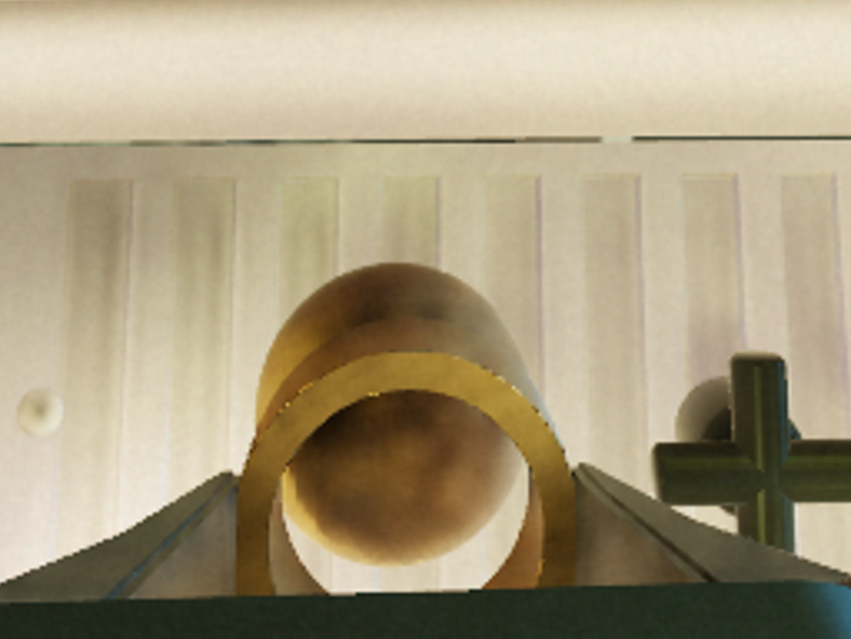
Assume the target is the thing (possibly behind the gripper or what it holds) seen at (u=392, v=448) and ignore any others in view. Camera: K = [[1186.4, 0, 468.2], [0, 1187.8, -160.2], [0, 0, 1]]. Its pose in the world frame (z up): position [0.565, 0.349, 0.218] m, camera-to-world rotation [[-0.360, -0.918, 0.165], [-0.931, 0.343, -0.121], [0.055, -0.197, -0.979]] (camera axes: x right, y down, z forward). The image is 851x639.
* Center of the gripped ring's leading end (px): [405, 483]
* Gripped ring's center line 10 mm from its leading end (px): [406, 515]
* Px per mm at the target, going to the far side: 8.2
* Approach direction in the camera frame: [-0.05, 0.20, 0.98]
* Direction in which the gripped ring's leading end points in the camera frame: [-0.06, 0.14, 0.99]
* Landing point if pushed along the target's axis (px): [405, 476]
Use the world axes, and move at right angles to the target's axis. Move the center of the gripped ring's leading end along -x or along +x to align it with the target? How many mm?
4 mm +x
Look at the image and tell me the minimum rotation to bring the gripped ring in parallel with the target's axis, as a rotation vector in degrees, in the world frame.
[1, 3, 0]
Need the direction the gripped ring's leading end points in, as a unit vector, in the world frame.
[0.05, -0.02, -1.00]
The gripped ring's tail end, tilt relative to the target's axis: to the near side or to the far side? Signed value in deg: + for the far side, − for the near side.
+3.2
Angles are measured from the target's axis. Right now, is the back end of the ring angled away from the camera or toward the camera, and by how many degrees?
Away from the camera, 3.2 degrees
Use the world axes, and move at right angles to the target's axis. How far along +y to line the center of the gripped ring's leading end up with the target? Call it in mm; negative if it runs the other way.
0
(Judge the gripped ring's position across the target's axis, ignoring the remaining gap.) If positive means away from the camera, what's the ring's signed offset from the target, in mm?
+3 mm
